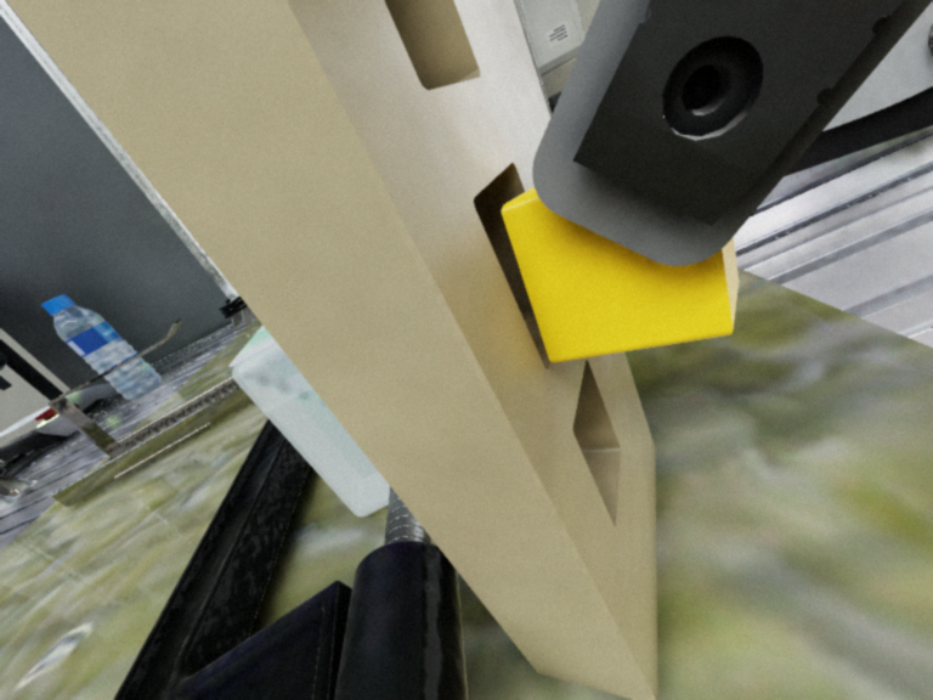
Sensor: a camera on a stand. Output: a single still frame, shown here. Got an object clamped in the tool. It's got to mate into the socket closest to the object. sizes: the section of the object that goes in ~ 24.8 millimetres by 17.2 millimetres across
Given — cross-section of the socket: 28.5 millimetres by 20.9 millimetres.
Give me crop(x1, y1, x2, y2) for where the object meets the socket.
crop(350, 70, 820, 540)
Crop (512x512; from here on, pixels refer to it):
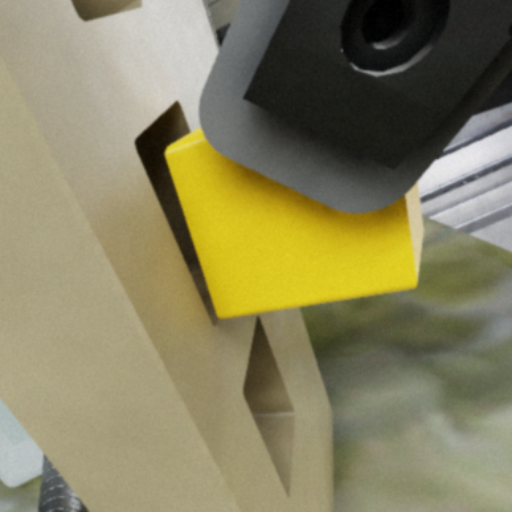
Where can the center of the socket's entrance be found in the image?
(196, 211)
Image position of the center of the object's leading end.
(207, 221)
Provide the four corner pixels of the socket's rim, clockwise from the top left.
(132, 141), (178, 98), (237, 257), (215, 330)
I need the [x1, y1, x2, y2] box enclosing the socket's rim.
[132, 98, 237, 330]
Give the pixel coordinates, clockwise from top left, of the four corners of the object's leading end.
(162, 147), (197, 127), (239, 272), (219, 322)
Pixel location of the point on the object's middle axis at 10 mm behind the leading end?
(277, 202)
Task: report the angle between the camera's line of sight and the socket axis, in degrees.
70°
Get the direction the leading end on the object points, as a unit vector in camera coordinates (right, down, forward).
[-0.85, 0.15, 0.50]
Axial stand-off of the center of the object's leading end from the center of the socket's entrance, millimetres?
1.3 mm
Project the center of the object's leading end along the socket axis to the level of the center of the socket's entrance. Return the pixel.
(199, 223)
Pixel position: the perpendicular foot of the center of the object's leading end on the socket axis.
(204, 209)
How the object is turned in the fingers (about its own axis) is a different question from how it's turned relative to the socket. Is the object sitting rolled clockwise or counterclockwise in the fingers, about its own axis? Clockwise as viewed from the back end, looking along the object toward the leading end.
Clockwise
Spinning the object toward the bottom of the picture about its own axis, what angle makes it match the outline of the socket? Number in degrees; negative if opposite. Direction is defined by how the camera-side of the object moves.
8
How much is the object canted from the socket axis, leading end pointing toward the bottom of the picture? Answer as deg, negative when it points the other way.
-1
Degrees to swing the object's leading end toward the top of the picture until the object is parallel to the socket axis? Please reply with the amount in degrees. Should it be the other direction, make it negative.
-1
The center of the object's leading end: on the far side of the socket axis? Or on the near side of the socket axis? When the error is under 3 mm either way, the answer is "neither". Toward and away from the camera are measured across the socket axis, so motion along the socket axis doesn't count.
neither
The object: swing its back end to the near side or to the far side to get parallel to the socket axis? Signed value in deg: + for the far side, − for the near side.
-1
